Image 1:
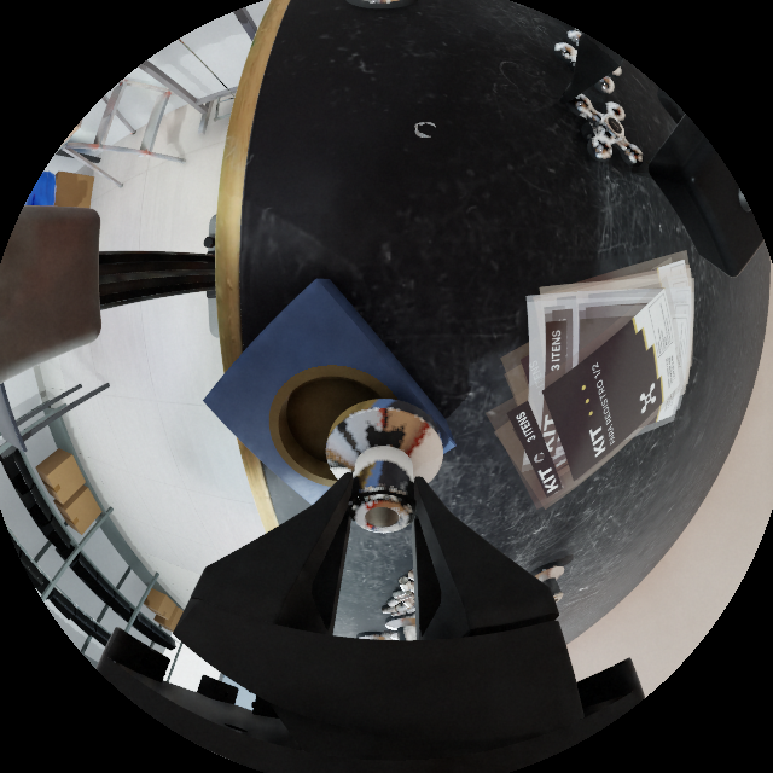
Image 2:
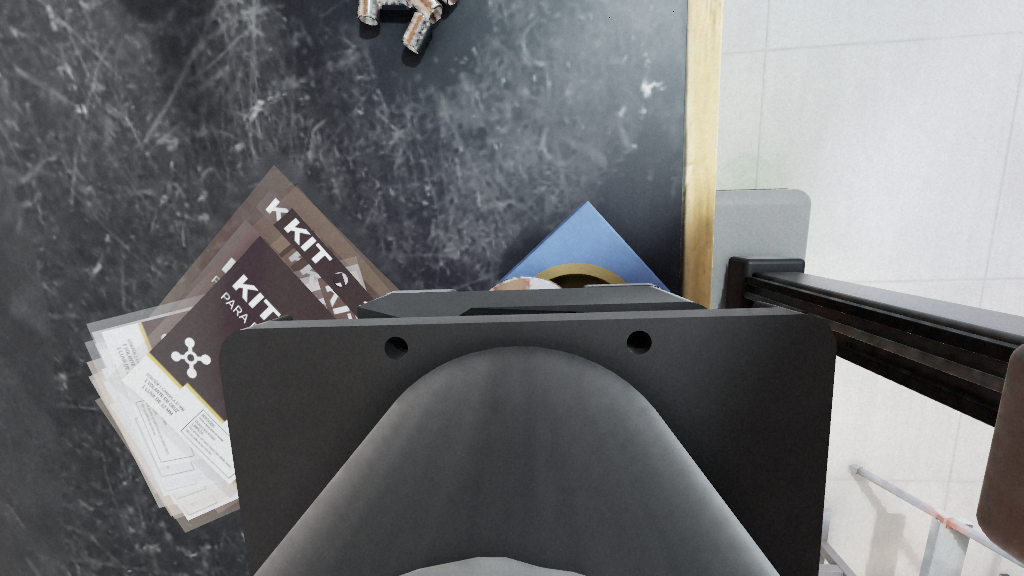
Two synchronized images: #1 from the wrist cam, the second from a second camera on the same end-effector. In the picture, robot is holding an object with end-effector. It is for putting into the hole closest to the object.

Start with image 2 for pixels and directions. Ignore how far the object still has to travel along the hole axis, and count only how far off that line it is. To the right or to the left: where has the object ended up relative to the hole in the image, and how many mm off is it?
To the left, 24.6 mm
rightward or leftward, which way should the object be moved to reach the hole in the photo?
rightward
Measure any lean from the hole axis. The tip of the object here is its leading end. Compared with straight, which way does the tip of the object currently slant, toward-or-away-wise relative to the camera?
Away from the camera
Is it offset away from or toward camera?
Toward
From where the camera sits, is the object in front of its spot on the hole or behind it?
in front
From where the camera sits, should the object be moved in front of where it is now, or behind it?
behind
